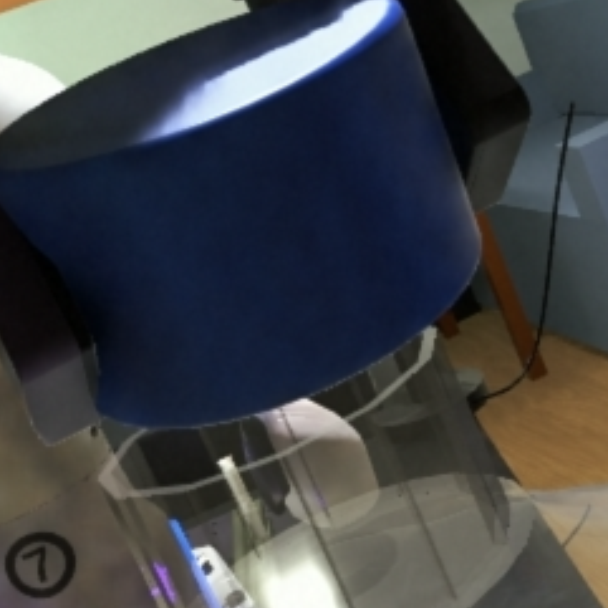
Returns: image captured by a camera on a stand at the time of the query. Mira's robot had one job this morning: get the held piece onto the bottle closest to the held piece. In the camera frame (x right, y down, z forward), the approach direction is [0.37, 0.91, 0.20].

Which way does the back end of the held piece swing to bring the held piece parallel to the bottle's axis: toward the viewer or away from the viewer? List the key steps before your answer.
If it were straight, the held piece would be seen about 78° from end-on
It's seen about 68° from end-on
Its back end leans 78 - 68 = 10° toward the viewer, so its leading end points away from the viewer
Answer: Away
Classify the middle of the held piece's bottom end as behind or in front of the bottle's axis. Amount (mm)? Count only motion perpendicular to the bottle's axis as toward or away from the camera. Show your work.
Leading end at (286, 312), bottle at (269, 402)
Gap along the axis ≈ 7.2 mm
Pushed straight on, it lands at (314, 376)
Its miss has a component of 4.9 px away from the viewer
Scale that way ≈ 2.58 px/mm
Offset = 4.9 / 2.58 = 1.9 mm
Answer: Behind, 1.9 mm
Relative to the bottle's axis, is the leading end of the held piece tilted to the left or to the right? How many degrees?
0°
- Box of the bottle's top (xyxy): [98, 321, 436, 498]
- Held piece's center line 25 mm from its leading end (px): (190, 85)
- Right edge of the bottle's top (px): (436, 327)
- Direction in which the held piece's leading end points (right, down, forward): [0.32, 0.87, 0.37]
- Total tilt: 10°
